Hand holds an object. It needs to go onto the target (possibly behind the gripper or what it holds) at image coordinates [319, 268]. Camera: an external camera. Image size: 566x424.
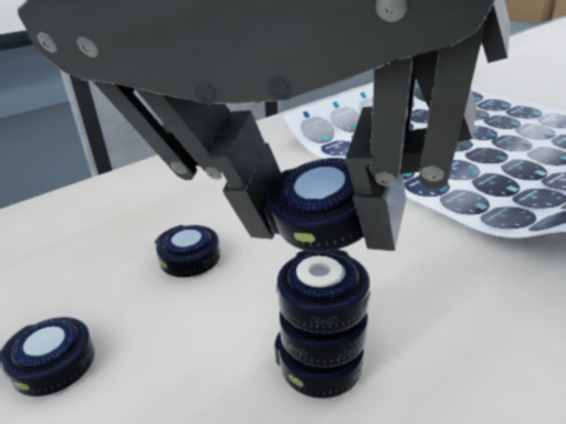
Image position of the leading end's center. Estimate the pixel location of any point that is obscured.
(324, 215)
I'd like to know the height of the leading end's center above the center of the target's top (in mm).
20.4
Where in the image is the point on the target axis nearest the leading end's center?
(318, 213)
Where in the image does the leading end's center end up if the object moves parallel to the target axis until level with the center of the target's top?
(325, 271)
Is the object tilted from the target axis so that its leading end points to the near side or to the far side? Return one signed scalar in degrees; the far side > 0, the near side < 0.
9
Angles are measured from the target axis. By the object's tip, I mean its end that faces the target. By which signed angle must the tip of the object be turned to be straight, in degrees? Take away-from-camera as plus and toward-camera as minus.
-9°
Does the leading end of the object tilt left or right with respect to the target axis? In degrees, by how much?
11° right
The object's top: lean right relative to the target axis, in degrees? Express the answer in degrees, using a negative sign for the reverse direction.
-11
